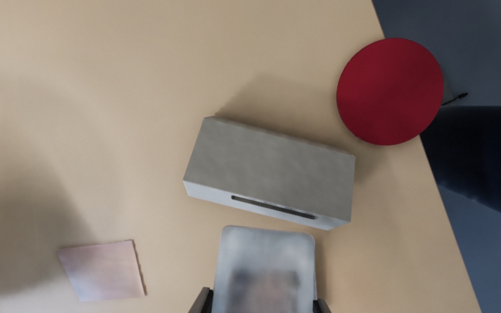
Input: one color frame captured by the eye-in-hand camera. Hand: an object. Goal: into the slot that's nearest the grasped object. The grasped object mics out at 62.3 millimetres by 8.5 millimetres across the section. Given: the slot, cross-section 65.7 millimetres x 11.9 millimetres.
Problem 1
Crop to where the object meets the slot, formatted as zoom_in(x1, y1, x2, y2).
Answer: zoom_in(150, 80, 370, 300)
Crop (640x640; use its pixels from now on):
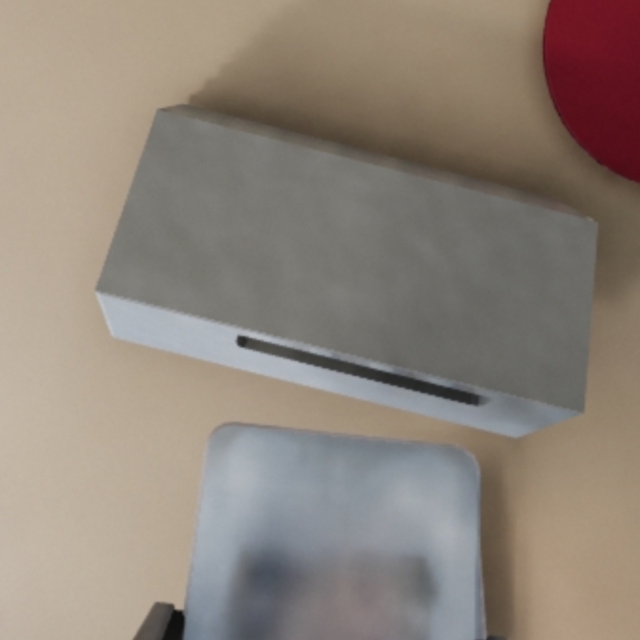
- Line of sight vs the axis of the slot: 76 deg
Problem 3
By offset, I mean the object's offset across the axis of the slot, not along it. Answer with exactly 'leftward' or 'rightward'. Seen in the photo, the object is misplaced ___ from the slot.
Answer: leftward
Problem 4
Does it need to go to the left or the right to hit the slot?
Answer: right
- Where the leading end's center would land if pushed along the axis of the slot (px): (358, 359)
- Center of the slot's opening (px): (362, 371)
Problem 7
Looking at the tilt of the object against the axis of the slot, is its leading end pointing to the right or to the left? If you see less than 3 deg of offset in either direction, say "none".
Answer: Left
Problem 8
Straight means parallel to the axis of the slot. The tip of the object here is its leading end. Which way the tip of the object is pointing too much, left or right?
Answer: It points too much to the left.
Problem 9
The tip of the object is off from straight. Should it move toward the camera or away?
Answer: away
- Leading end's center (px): (343, 434)
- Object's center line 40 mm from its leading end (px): (329, 625)
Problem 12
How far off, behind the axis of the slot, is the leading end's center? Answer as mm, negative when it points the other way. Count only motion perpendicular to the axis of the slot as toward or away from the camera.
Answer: -11.3
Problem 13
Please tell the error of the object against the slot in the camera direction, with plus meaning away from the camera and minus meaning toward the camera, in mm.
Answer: -11.3 mm
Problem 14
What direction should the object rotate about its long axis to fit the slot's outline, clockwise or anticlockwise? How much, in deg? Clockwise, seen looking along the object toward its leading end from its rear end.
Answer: Clockwise, 5 deg
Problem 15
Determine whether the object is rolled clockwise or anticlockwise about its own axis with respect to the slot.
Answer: Anticlockwise
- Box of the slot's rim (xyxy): [235, 334, 495, 407]
